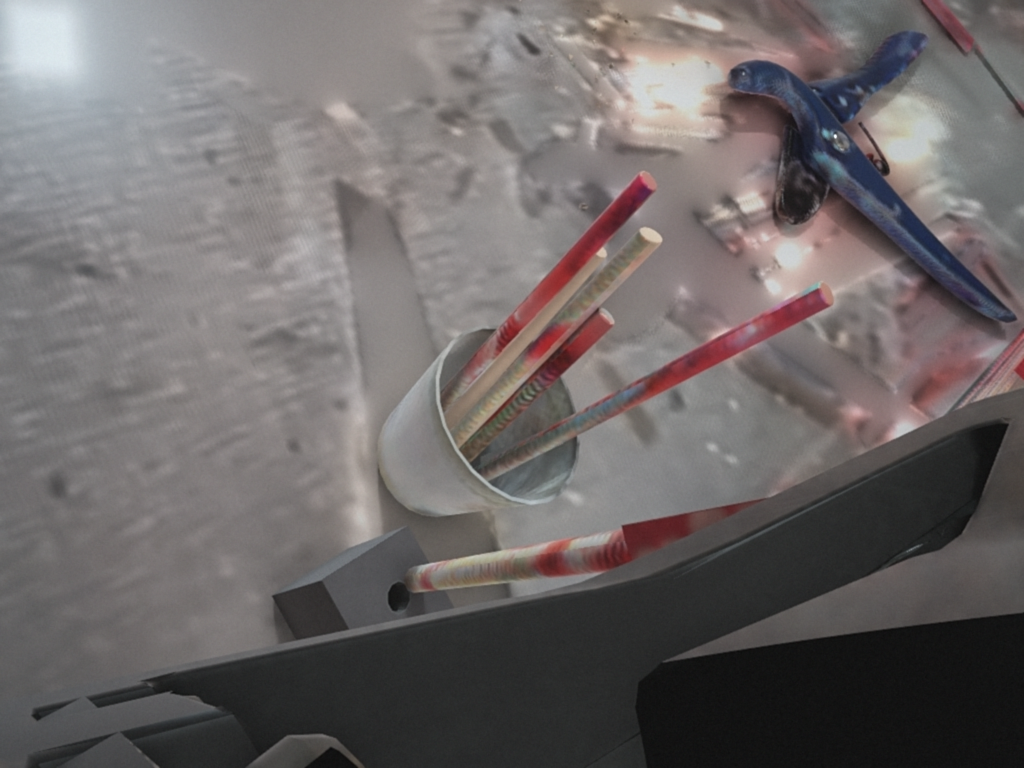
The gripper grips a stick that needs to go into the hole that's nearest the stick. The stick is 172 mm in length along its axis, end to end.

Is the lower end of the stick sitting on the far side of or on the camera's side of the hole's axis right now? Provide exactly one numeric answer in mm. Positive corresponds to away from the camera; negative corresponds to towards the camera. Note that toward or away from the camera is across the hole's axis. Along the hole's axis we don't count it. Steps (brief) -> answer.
Leading end at [412, 579], hole at [398, 597]
Gap along the axis ≈ 0.7 mm
Pushed straight in, it lands at [411, 579]
Its miss has a component of 15.9 px away from the camera
Scale that way ≈ 4.22 px/mm
Offset = 15.9 / 4.22 = 3.8 mm
=> +3.8
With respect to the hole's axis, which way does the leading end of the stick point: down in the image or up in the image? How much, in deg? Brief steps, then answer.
Leading end at [412, 579]
50 mm back along its center line: [515, 564]
If it were straight, that would be at [524, 553]
The difference has a component of 9.6 px down in the image
At about 5.96 px/mm, that's 9.6 / 5.96 = 1.6 mm
Its rear end leans asin(1.6 / 50) = 2° that way, so its leading end points up in the image
=> 2° up
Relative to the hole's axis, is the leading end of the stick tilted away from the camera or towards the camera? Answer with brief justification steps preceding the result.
If it were straight, the stick would be seen about 23° from end-on
It's seen about 21° from end-on
Its rear end leans 23 - 21 = 2° towards the camera, so its leading end points away from the camera
=> away
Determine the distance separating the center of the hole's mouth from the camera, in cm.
18.7 cm
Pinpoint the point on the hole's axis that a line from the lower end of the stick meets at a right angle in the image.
[399, 596]
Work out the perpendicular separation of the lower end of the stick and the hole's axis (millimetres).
4.8
